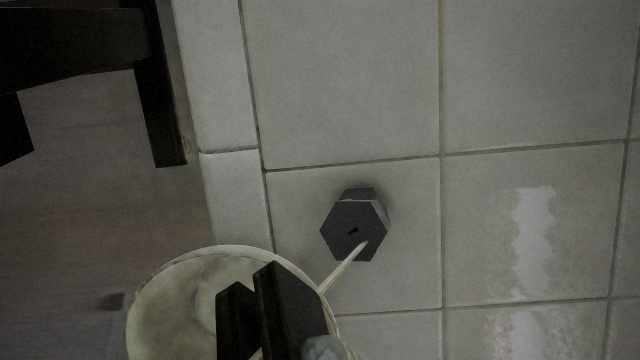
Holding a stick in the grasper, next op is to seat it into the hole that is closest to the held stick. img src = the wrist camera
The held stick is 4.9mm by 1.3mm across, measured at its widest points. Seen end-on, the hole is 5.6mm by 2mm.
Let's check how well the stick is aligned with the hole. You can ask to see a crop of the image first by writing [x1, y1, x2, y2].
[310, 200, 410, 300]
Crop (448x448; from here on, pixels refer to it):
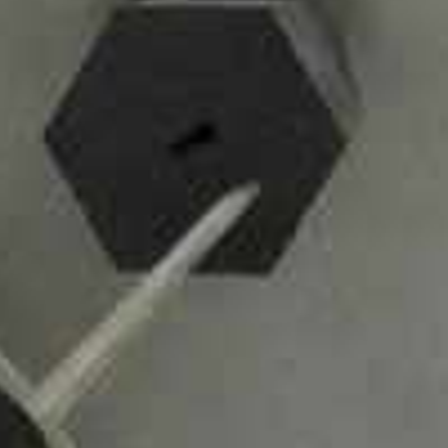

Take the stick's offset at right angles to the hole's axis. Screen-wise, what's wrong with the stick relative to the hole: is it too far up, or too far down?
It's too far down on the screen.

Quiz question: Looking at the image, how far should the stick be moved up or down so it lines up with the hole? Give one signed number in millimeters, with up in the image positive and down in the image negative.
+6 mm

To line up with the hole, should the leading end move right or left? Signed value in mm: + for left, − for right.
+6

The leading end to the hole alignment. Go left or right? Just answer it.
left

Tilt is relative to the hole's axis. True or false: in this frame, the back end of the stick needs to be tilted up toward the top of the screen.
True

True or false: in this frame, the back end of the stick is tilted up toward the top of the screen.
False
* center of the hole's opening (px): [192, 140]
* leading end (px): [240, 195]
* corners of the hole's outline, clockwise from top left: [167, 144], [208, 121], [217, 135], [176, 159]
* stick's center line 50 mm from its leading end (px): [152, 290]
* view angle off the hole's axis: 8.4 degrees
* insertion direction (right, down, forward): [0.18, 0.02, 0.98]
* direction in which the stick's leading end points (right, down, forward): [0.25, -0.05, 0.97]

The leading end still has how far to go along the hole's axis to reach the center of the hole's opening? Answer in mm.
Unclear when looking along the axis: roughly 0 to 22 mm. A side view would help.
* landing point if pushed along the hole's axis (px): [244, 190]
